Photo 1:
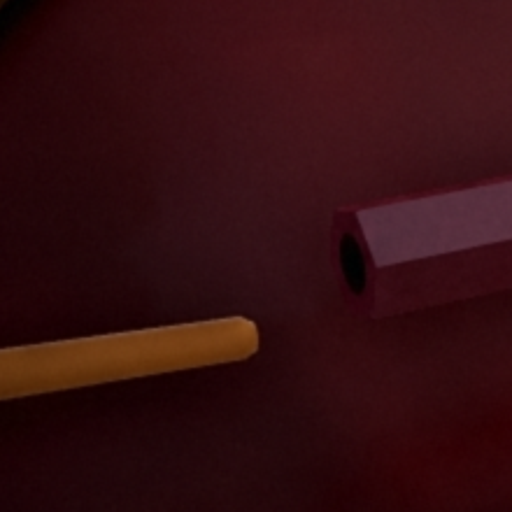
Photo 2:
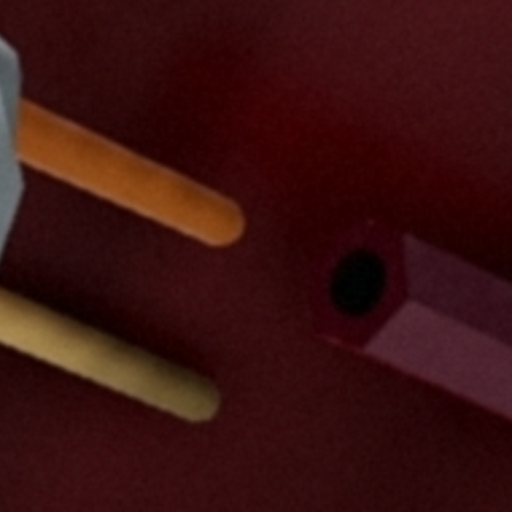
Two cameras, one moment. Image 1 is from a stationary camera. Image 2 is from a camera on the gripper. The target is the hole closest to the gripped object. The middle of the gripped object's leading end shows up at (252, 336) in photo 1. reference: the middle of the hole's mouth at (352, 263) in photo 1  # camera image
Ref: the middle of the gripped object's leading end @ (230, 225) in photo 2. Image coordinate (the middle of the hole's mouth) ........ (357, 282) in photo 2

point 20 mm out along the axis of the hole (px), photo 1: (157, 304)
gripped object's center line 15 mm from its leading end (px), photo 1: (103, 358)
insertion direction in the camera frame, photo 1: [0.84, -0.19, 0.50]
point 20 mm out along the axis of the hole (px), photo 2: (203, 211)
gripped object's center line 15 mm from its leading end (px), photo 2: (122, 176)
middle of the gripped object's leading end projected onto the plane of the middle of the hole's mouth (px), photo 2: (306, 261)
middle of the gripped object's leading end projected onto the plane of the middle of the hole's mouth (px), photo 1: (348, 315)
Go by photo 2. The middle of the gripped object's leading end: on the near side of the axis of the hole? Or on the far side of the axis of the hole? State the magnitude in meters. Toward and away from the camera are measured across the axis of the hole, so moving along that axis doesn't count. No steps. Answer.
0.007 m to the far side
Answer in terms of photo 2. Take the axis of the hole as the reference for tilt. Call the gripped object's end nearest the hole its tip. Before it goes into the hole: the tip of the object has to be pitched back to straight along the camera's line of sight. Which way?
Toward the lens
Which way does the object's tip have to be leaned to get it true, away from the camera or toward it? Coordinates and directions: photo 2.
Toward
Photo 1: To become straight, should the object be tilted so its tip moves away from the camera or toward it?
It should be tilted so its tip moves toward the camera.
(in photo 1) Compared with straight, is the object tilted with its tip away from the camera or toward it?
It's tilted with its tip away from the camera.
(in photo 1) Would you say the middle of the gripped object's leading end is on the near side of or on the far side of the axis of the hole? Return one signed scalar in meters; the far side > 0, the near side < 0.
+0.004
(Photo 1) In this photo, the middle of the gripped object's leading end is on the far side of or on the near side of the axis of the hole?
far side
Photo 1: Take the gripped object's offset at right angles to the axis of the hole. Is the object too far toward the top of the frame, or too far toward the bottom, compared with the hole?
Too far toward the bottom
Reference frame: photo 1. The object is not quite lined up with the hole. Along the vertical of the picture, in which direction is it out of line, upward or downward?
Downward
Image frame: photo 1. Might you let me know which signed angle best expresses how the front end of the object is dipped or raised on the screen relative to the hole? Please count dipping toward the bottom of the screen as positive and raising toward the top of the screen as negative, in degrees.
+3.8°
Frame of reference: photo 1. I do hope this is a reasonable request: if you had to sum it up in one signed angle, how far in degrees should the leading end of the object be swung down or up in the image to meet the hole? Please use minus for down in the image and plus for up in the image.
+3.8°
